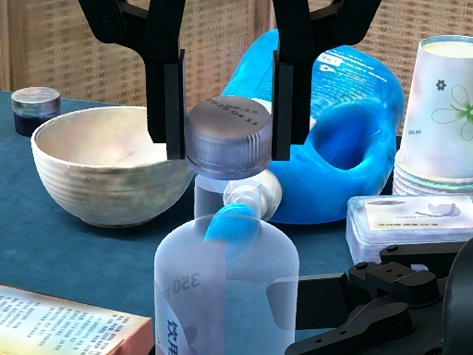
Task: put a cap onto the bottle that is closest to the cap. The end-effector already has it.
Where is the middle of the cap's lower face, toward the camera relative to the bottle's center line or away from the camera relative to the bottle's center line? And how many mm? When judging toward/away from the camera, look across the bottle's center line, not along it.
away, 5 mm
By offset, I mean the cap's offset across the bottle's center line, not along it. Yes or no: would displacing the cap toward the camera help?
Yes
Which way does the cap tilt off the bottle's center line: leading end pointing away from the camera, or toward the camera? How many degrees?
away, 12 degrees
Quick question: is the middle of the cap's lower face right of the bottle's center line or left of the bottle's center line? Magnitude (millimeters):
0 mm
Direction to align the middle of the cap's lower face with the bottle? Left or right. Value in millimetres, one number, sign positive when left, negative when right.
0
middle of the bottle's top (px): (228, 179)
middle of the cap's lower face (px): (228, 155)
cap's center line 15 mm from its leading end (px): (228, 122)
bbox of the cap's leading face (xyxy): [185, 132, 272, 180]
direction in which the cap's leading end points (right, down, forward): [0.00, 0.82, 0.57]
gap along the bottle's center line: 8 mm
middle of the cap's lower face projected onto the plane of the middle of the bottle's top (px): (228, 174)
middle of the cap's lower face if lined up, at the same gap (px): (228, 160)
